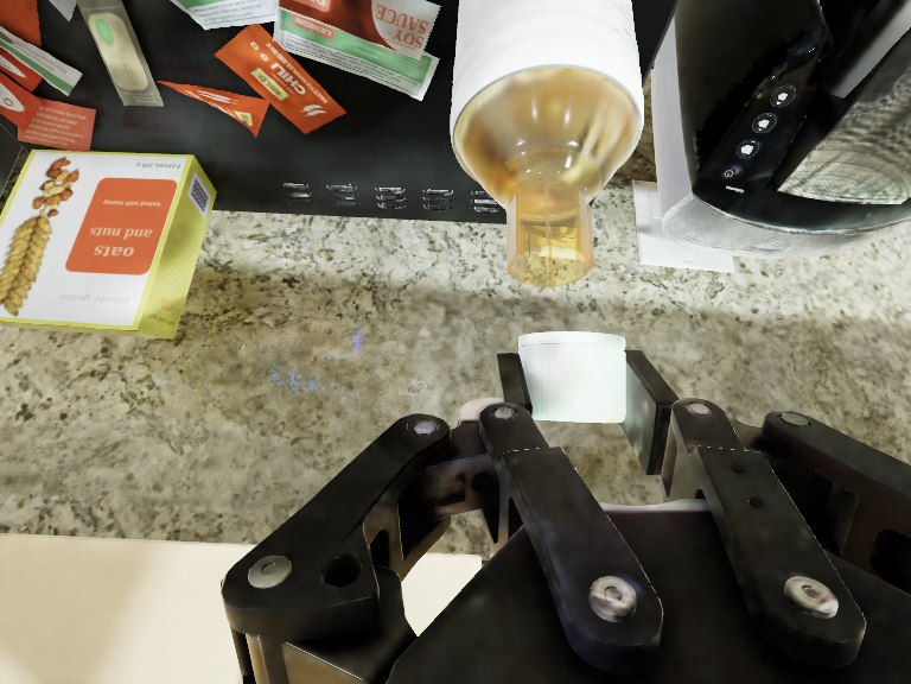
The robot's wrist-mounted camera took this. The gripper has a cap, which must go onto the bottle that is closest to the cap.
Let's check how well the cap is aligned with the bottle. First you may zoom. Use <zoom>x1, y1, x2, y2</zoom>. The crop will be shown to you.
<zoom>430, 180, 740, 490</zoom>
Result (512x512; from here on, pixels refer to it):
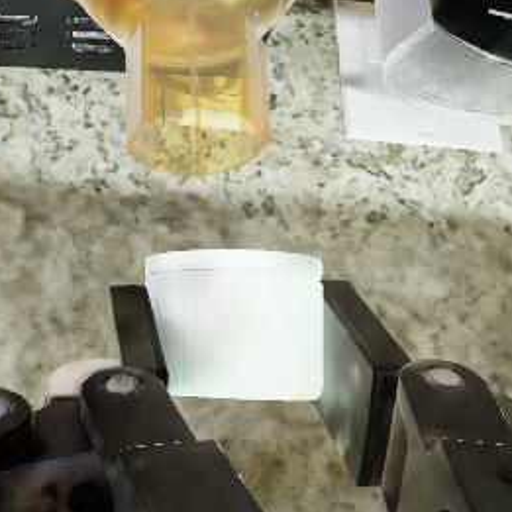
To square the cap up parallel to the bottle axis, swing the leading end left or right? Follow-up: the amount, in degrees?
left, 3°
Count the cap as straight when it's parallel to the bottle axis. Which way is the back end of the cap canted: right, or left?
It's canted left.
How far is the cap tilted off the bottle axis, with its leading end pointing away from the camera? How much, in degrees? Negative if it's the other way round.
-16
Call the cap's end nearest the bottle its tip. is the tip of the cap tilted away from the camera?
no
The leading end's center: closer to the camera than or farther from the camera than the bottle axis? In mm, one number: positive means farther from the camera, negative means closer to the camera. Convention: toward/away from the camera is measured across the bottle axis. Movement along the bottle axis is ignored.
8
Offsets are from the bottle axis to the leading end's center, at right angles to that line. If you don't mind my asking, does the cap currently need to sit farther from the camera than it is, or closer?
closer
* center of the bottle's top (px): (196, 143)
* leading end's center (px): (231, 260)
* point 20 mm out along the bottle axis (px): (199, 241)
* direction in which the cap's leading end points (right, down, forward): [0.04, -0.99, 0.12]
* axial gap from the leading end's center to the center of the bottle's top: 21 mm
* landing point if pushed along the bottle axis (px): (226, 162)
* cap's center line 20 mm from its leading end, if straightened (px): (236, 365)
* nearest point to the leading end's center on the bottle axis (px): (200, 245)
